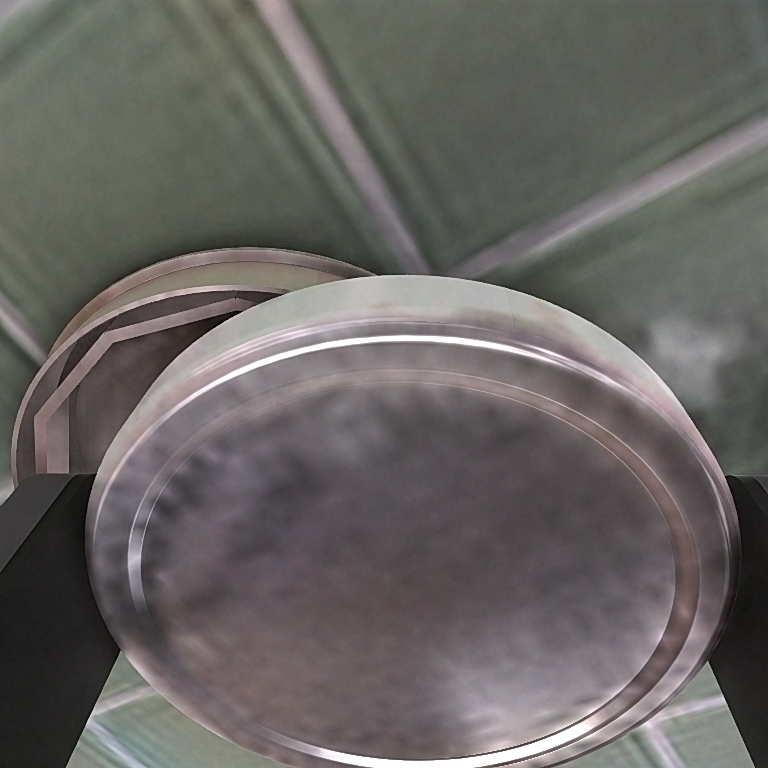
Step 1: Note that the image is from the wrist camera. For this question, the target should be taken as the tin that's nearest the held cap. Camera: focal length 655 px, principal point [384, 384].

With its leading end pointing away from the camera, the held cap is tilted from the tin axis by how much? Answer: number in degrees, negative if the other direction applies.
0

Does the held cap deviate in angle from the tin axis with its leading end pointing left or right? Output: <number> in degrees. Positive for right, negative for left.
1

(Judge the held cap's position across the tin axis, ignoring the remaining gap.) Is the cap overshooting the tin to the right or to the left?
right

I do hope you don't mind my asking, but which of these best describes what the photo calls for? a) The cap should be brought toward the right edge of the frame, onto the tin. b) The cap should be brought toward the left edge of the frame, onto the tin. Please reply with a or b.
b

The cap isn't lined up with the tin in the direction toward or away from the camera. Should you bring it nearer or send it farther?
Farther

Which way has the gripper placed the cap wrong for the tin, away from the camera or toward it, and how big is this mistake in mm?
Toward the camera, 5.6 mm.
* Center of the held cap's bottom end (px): [406, 549]
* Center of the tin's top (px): [265, 518]
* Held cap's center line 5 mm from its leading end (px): [405, 582]
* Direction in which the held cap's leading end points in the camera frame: [0.05, -0.50, 0.86]
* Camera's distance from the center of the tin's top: 8.7 cm
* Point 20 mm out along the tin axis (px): [228, 652]
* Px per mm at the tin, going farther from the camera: 5.8

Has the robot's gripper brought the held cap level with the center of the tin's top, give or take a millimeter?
No
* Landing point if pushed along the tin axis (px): [406, 503]
